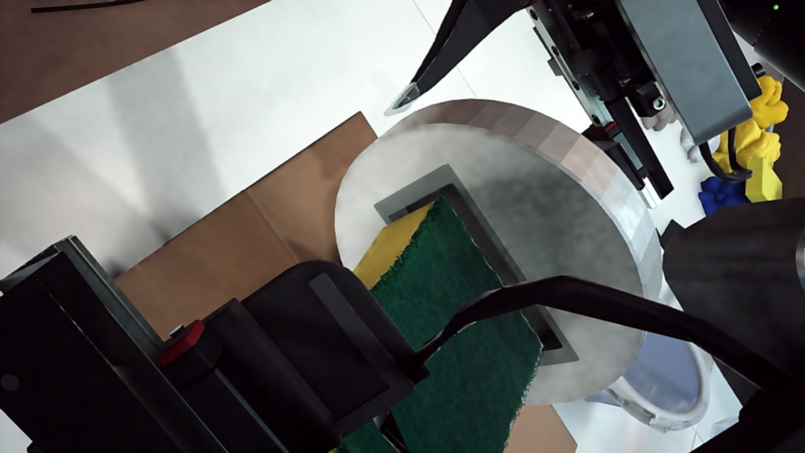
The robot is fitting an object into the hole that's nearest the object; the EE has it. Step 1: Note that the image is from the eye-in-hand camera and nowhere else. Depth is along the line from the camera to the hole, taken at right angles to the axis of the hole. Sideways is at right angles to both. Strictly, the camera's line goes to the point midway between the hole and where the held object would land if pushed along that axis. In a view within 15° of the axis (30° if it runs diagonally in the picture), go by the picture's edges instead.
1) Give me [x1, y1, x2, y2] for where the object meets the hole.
[230, 13, 670, 453]
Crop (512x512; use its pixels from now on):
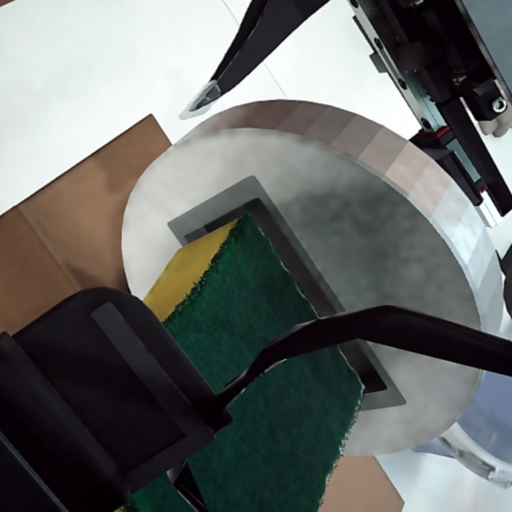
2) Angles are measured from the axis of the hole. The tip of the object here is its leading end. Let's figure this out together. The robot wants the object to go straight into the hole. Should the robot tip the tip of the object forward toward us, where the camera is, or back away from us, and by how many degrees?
Forward toward us, 8.8 degrees.
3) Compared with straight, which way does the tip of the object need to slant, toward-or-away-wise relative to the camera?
Toward the camera
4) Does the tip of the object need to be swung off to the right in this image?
Yes.
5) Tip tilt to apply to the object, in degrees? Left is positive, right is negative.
-3.6°
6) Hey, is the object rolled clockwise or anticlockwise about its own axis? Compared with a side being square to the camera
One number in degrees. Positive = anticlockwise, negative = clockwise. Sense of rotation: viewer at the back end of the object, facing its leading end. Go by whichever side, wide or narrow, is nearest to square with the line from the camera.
-30.9
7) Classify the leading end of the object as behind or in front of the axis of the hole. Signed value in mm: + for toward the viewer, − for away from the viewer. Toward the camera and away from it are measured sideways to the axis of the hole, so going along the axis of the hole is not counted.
0.7
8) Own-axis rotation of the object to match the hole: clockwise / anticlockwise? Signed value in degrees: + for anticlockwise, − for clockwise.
0.0
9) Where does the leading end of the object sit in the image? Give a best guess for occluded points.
(273, 314)
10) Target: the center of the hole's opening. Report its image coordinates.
(283, 309)
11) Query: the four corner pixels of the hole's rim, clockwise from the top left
(181, 233), (259, 196), (388, 388), (303, 406)
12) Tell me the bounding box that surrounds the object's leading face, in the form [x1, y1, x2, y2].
[178, 206, 369, 409]
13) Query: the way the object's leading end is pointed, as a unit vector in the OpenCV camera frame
[0.38, -0.46, 0.80]
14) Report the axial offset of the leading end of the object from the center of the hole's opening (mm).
4.9
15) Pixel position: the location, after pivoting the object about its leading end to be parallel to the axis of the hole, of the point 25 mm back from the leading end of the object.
(237, 363)
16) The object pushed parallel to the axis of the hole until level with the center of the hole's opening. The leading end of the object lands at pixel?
(279, 305)
